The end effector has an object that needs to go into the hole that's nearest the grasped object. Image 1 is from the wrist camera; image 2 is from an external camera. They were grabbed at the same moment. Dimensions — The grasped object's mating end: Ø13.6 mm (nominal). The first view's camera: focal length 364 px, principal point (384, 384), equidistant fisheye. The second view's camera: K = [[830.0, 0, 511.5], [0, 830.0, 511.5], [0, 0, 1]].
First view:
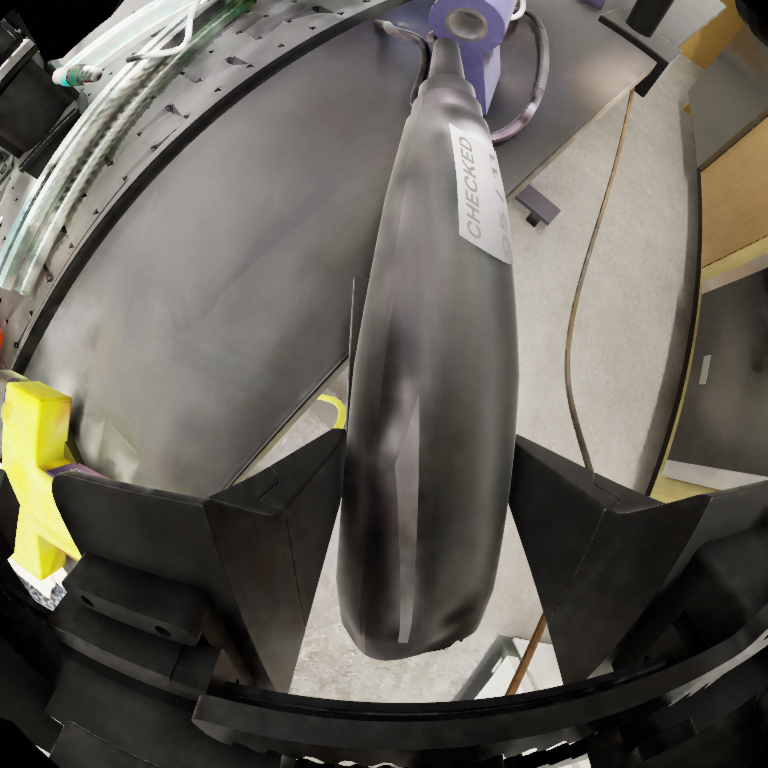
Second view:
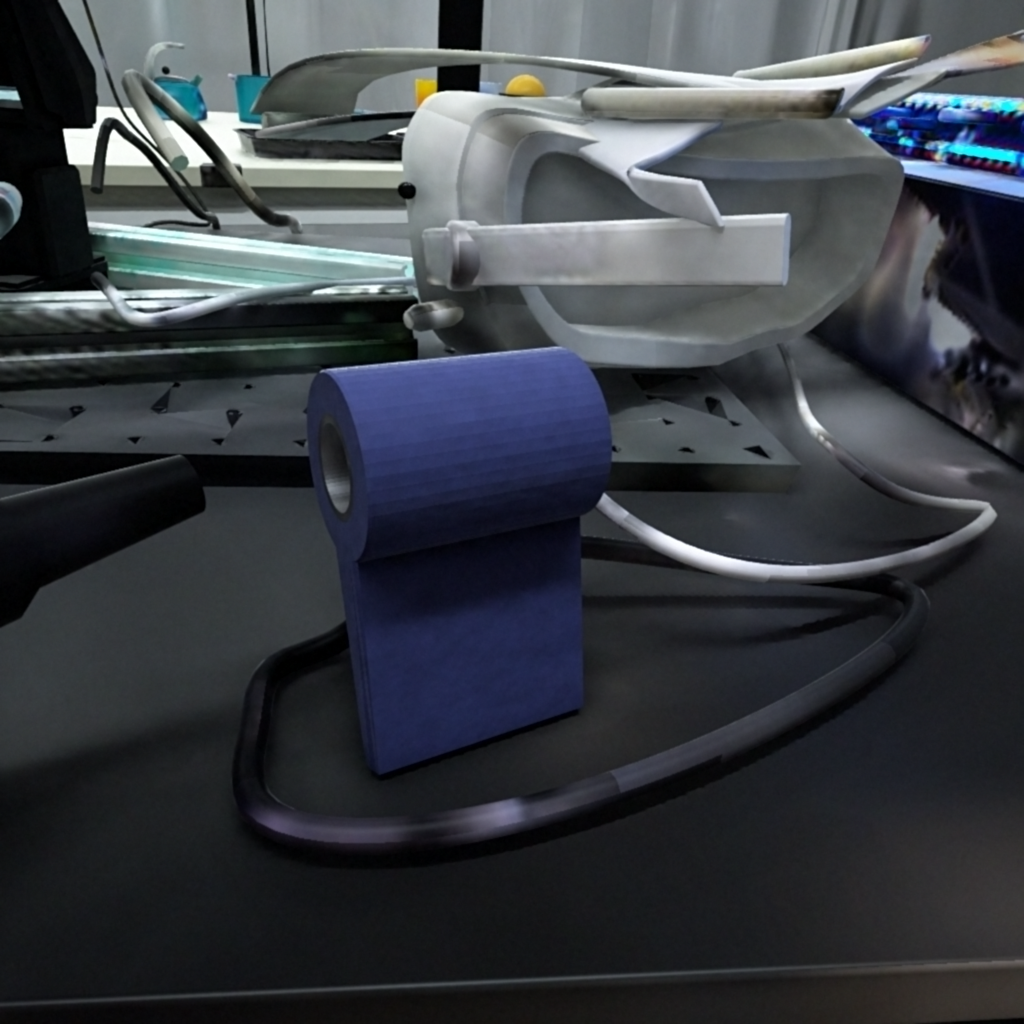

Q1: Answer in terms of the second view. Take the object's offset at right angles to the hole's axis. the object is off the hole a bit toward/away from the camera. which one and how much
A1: away, 3 mm
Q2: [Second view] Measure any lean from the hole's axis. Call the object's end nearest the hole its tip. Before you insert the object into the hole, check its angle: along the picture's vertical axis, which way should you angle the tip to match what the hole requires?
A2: Down
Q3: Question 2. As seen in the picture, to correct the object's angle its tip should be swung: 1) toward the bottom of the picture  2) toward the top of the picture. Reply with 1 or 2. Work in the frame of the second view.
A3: 1
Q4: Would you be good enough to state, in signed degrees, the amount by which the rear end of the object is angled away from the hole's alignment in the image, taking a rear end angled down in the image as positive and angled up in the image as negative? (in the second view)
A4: +12°
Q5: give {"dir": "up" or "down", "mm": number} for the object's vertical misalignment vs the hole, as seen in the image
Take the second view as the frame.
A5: {"dir": "up", "mm": 1}
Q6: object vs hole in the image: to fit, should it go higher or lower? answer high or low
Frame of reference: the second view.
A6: low
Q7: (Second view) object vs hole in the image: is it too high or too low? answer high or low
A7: high
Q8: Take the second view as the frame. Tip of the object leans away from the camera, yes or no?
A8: Yes
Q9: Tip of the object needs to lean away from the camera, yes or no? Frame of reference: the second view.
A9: No
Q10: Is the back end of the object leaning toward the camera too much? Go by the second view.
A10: Yes
